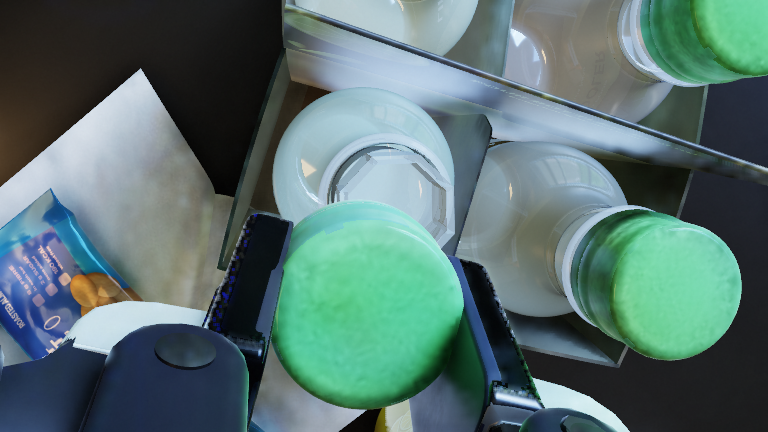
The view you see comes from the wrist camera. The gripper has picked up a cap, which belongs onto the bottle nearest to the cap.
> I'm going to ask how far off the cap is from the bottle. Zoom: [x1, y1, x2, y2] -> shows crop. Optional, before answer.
[190, 100, 520, 430]
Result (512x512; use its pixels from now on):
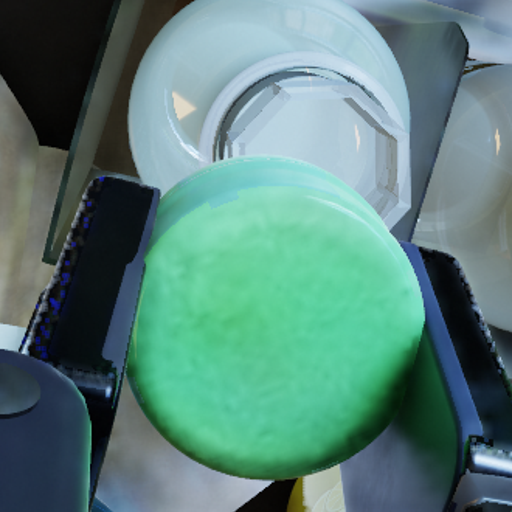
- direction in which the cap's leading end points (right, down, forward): [-0.11, -0.14, 0.98]
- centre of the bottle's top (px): (322, 176)
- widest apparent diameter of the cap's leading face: 268 px
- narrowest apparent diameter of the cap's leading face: 259 px

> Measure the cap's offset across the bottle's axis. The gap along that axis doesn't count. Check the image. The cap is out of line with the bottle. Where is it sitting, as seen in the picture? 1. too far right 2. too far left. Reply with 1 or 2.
2

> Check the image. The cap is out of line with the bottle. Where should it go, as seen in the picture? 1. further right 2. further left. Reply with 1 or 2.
1
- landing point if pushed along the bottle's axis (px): (251, 257)
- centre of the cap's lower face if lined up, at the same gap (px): (341, 195)

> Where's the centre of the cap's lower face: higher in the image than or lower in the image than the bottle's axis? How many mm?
8.8 mm lower

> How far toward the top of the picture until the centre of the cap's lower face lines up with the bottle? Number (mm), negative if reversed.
+8.8
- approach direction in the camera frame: [-0.11, -0.14, 0.98]
